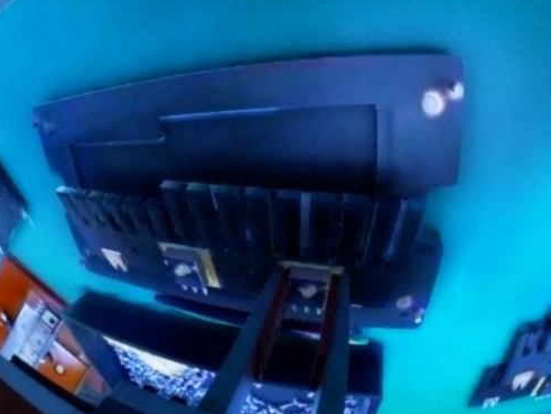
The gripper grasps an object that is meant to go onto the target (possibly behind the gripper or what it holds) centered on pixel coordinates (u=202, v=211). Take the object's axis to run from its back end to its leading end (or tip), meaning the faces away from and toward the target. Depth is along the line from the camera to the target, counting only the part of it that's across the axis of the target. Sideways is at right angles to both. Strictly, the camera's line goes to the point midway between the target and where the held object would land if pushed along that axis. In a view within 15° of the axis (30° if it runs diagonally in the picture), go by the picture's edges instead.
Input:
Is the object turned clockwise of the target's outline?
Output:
Yes.
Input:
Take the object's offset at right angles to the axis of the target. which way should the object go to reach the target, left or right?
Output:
left
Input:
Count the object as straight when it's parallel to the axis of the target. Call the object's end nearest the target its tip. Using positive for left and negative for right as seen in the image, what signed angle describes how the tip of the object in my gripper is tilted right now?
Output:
11°
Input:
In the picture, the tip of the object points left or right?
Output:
left
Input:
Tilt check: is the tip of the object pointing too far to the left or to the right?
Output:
left
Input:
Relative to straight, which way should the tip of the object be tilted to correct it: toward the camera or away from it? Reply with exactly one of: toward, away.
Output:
away
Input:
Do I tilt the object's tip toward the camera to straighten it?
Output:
No.
